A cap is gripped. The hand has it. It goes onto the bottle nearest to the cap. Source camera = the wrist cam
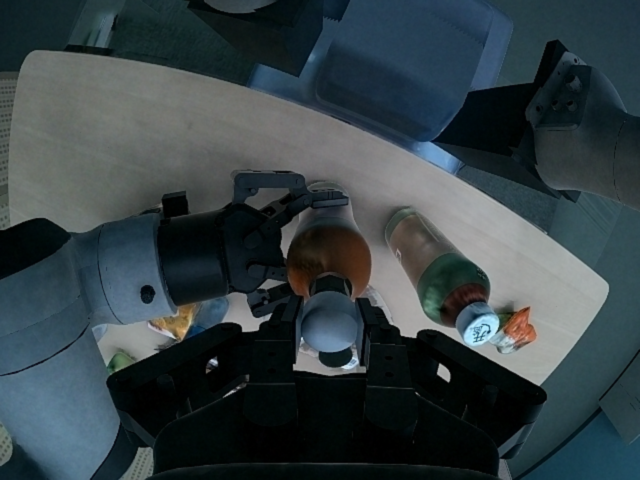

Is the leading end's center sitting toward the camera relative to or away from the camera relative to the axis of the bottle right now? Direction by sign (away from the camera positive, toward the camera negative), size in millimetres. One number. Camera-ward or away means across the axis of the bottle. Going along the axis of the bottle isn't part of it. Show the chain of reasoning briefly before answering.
Leading end at [329, 312], bottle at [330, 303]
Gap along the axis ≈ 13.6 mm
Pushed straight on, it lands at [329, 299]
Its miss has a component of 4.1 px toward the camera
Scale that way ≈ 1.38 px/mm
Offset = 4.1 / 1.38 = 3.0 mm
So: -3.0
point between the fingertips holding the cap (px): [328, 317]
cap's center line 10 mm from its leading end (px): [329, 323]
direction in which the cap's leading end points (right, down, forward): [0.04, -0.38, 0.92]
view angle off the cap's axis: 37°
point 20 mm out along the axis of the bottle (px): [331, 323]
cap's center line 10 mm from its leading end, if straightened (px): [330, 323]
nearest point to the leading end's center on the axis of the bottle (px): [331, 316]
